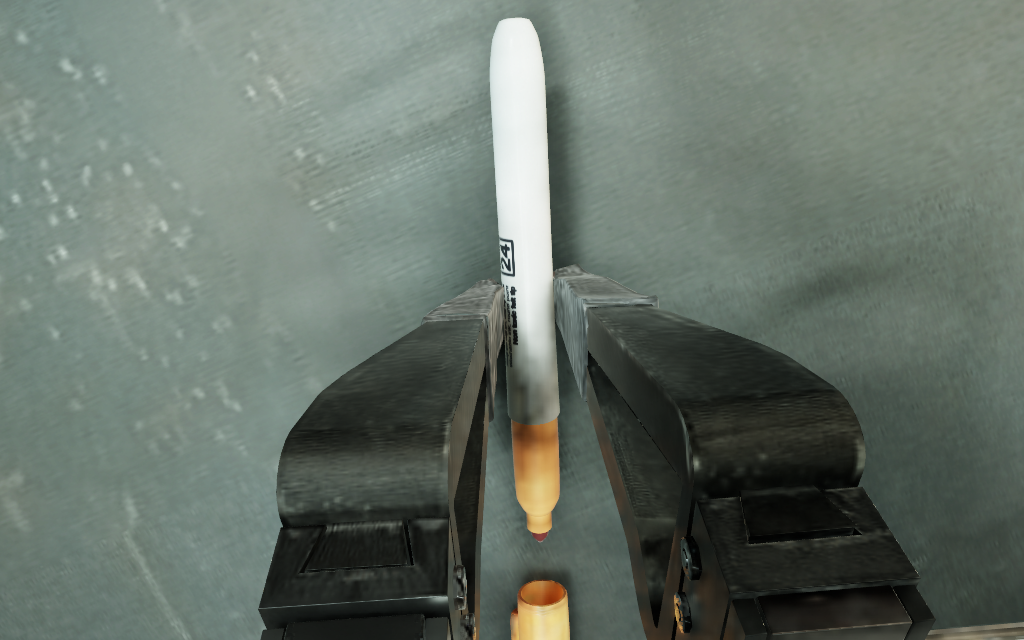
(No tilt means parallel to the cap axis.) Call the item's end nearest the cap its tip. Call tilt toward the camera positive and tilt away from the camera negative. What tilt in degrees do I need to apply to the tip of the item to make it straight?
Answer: +10°

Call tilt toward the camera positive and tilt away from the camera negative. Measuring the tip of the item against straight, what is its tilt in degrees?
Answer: -10°

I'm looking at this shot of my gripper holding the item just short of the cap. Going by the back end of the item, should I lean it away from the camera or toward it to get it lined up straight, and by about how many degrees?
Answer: Away from the camera, 10°
